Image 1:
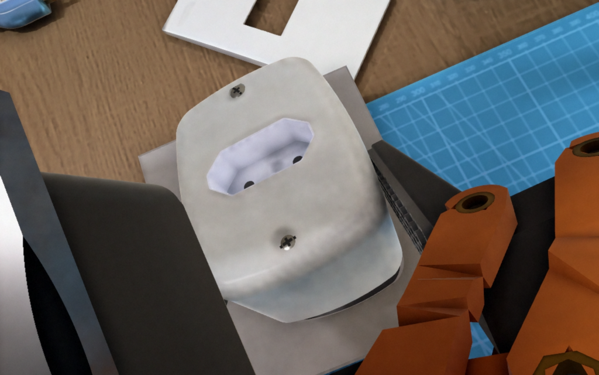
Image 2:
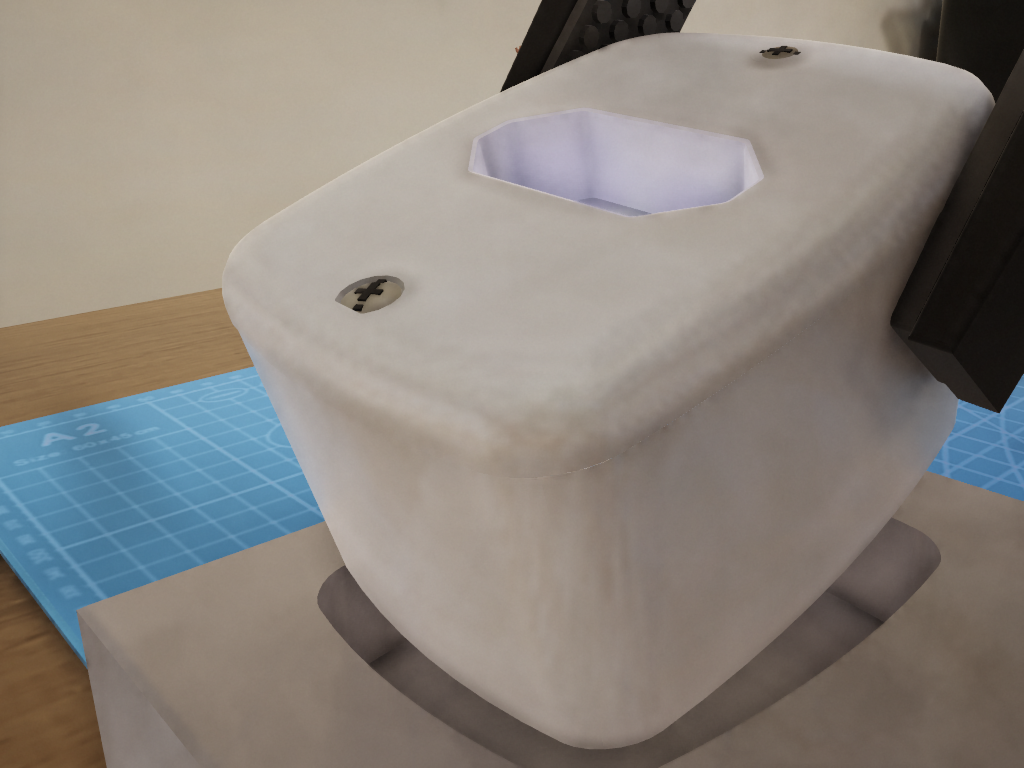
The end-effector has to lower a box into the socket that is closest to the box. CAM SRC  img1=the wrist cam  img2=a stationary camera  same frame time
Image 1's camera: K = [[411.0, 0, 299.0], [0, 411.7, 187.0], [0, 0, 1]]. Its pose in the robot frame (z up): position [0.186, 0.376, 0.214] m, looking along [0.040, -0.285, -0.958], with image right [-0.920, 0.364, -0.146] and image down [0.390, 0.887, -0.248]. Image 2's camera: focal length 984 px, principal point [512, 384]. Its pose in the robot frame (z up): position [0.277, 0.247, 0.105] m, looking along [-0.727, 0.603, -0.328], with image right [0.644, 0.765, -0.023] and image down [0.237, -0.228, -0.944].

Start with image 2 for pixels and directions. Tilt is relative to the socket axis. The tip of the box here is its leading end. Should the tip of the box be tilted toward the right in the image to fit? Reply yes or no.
no
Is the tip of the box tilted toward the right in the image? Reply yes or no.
yes
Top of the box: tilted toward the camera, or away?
Toward
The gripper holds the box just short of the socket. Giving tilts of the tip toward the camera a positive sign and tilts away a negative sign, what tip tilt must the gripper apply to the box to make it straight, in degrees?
+18°
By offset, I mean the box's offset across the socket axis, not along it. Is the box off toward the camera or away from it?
away
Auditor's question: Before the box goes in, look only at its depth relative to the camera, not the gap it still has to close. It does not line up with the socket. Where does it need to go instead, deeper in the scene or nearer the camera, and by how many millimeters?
Nearer the camera, 1 mm
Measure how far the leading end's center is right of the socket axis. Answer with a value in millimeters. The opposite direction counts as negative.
1
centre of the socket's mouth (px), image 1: [312, 218]
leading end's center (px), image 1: [308, 216]
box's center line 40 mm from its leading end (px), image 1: [268, 167]
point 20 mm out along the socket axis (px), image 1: [306, 209]
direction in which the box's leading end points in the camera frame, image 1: [0.35, 0.46, 0.81]
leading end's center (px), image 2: [648, 476]
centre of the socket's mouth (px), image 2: [636, 566]
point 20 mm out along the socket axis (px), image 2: [639, 434]
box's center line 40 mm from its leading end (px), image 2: [612, 215]
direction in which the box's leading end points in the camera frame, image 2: [0.18, 0.80, 0.58]
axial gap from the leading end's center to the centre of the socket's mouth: 14 mm
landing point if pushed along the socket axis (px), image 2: [646, 564]
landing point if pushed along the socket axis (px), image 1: [312, 221]
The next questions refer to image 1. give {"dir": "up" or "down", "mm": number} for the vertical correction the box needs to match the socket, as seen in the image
{"dir": "up", "mm": 2}
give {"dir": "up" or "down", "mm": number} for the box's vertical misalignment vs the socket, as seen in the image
{"dir": "down", "mm": 2}
